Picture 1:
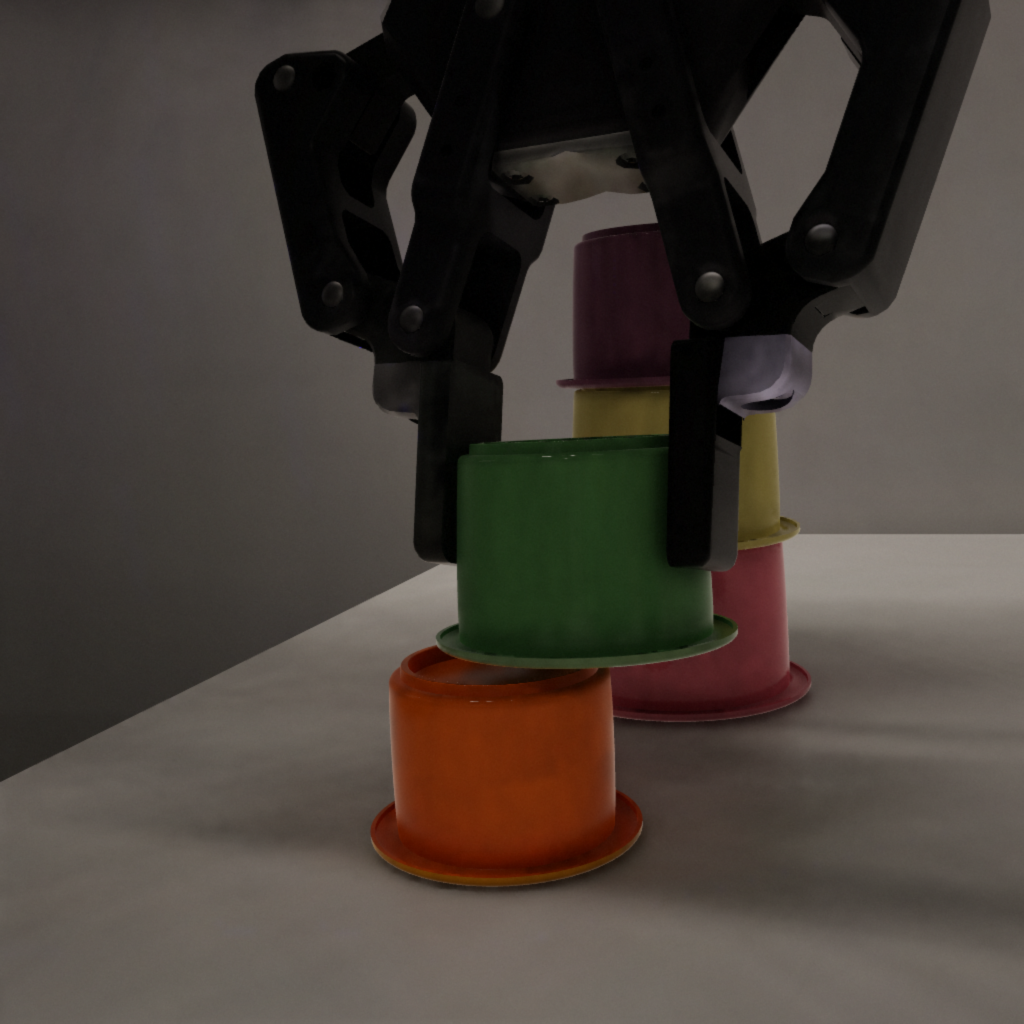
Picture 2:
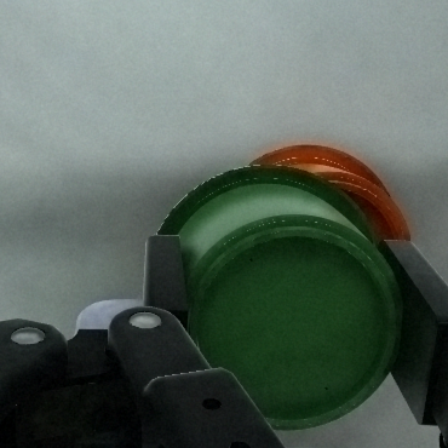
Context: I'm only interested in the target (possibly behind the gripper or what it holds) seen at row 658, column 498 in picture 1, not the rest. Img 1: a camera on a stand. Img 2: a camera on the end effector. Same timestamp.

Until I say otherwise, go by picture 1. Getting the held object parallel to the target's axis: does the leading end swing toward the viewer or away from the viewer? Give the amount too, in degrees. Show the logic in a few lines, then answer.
If it were straight, the held object would be seen about 77° from end-on
It's seen about 80° from end-on
Its tail end leans 80 - 77 = 3° away from the viewer, so its leading end points toward the viewer
Final answer: Away, 3°

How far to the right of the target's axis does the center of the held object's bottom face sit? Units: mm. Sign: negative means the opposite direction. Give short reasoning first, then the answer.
Leading end at (586, 640), target at (498, 658)
Gap along the axis ≈ 3.3 mm
Pushed straight on, it lands at (586, 657)
Its miss has a component of 87.8 px to the right
Scale that way ≈ 5.41 px/mm
Offset = 87.8 / 5.41 = 16.2 mm
Final answer: 16.2

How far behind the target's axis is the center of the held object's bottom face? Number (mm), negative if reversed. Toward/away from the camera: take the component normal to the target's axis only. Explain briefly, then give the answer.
Picture 1: leading end at (586, 640), target at (498, 658)
Picture 2: leading end at (262, 280), target at (328, 258)
Let g be the gap along the axis, d the offset away from picture 1's camera, and s the offset to the right in picture 1
s ≈ 16.2 mm
In picture 1 it looks 2.5 mm out along the axis: 0.97 g + 0.24 d - 0.01 s = 2.5
In picture 2 it looks -7.7 mm out along the axis: 0.27 g + 0.87 d - 0.42 s = -7.7
Solving: g = 3.2 mm, d = -2.0 mm
Final answer: -2.0

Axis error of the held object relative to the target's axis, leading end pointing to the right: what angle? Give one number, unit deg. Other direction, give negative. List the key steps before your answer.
Leading end at (586, 640)
30 mm back along its center line: (578, 476)
If it were straight, that would be at (579, 477)
The difference has a component of 0.5 px to the left
At about 5.53 px/mm, that's 0.5 / 5.53 = 0.1 mm
Its tail end leans asin(0.1 / 30) = 0° that way
Final answer: 0

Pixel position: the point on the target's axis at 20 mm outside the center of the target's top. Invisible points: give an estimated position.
(493, 552)

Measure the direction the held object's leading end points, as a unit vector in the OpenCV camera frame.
[0.05, 1.00, 0.07]

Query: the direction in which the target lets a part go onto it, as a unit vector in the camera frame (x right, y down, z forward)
[0.05, 0.99, 0.12]

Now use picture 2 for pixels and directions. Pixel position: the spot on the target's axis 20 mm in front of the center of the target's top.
(348, 276)

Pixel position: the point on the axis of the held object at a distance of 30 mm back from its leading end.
(285, 319)

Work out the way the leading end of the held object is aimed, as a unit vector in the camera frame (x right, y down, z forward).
[0.02, -0.21, 0.98]

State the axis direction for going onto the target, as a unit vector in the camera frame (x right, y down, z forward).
[0.05, -0.16, 0.99]

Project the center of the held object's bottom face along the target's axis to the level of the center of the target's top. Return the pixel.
(260, 277)

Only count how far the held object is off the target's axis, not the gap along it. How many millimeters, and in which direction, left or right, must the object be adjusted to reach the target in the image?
15.7 mm, right

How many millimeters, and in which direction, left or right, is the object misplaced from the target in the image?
15.7 mm, left
